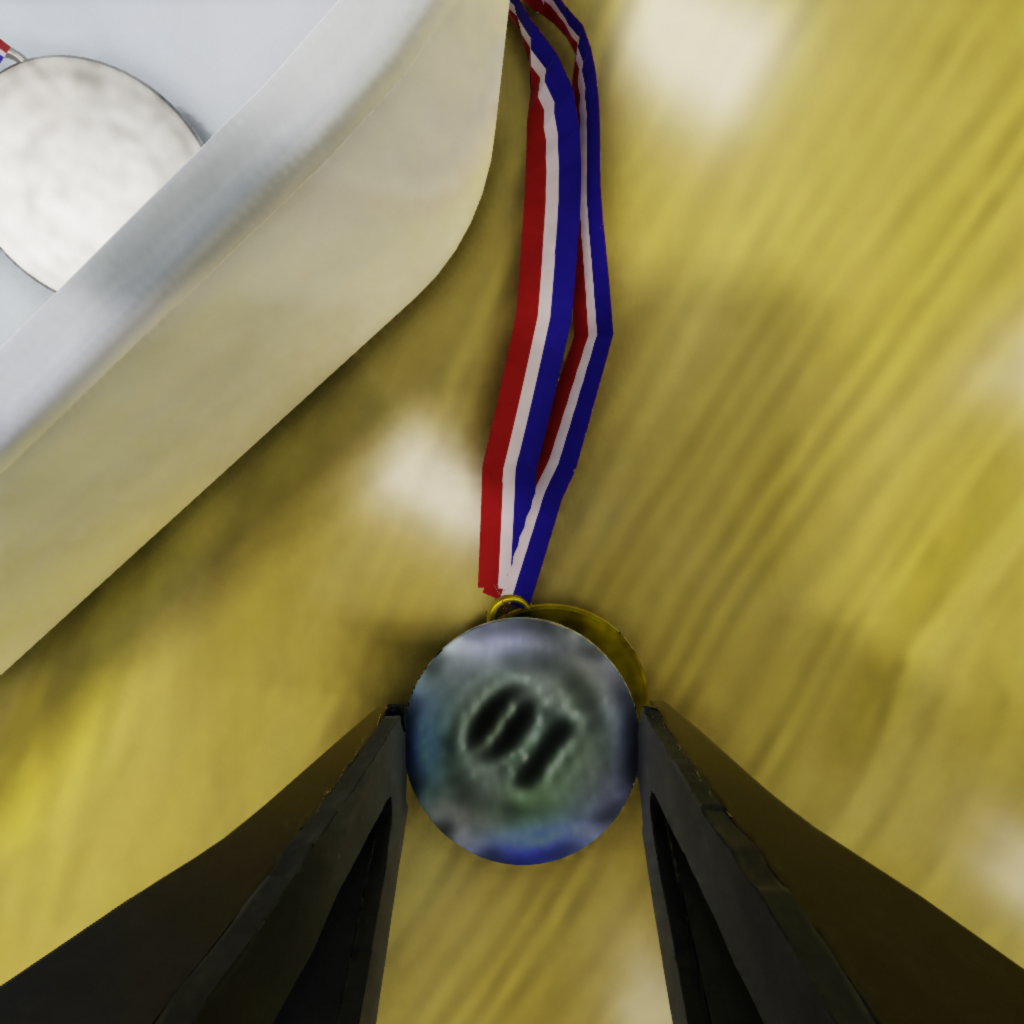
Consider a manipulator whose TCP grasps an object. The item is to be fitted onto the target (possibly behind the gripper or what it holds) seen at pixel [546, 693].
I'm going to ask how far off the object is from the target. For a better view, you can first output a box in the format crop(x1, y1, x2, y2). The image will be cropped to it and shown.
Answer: crop(310, 490, 780, 960)
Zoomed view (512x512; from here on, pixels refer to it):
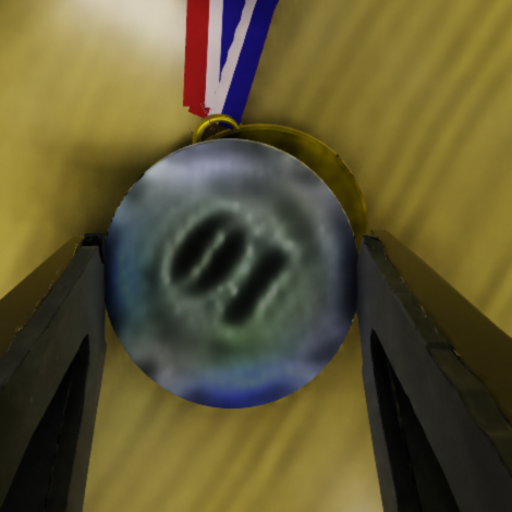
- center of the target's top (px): [257, 221]
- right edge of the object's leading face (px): [356, 266]
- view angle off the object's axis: 16.9 degrees
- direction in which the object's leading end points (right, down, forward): [0.03, 0.10, 0.99]
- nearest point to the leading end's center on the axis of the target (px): [259, 245]
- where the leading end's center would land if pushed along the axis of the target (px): [231, 239]
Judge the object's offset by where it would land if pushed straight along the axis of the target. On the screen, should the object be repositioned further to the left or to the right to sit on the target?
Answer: It should be repositioned further to the right.
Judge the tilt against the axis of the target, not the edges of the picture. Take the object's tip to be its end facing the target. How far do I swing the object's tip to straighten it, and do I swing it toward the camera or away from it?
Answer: 11.6°, toward the camera
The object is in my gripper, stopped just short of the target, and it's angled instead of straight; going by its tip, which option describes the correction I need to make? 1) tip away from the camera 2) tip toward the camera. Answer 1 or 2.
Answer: 2
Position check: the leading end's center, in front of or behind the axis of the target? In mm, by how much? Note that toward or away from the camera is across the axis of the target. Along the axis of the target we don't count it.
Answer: behind, 3.3 mm
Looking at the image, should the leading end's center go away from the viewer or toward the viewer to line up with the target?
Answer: toward
